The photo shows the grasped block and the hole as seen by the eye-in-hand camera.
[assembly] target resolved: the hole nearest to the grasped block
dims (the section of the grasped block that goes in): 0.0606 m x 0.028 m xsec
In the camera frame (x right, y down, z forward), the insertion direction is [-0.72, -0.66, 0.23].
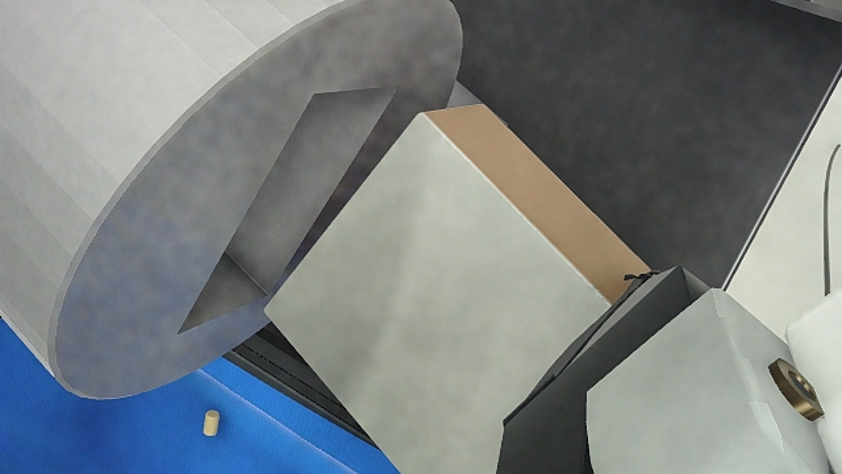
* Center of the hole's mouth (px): (287, 211)
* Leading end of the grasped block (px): (370, 207)
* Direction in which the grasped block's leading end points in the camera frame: [-0.66, -0.73, 0.20]
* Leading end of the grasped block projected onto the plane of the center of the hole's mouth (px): (337, 177)
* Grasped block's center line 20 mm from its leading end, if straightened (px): (437, 269)
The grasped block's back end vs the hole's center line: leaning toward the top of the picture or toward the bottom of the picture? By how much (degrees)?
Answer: 5 degrees down
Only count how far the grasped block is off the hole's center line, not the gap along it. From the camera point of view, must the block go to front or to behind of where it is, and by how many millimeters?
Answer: To front, 8 mm
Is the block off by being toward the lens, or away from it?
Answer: Away from the lens, 8 mm.
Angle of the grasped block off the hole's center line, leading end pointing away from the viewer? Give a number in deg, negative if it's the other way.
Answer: -2
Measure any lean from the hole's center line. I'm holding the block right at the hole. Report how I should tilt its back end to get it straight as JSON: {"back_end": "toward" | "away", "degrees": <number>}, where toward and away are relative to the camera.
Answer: {"back_end": "toward", "degrees": 2}
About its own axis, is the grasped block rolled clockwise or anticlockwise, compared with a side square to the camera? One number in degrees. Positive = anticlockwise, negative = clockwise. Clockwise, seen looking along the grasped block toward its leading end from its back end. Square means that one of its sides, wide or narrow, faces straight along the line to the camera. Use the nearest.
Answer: 31
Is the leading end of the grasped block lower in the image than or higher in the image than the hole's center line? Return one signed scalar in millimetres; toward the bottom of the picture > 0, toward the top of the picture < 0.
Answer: -13
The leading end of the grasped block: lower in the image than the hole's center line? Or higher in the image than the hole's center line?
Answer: Higher
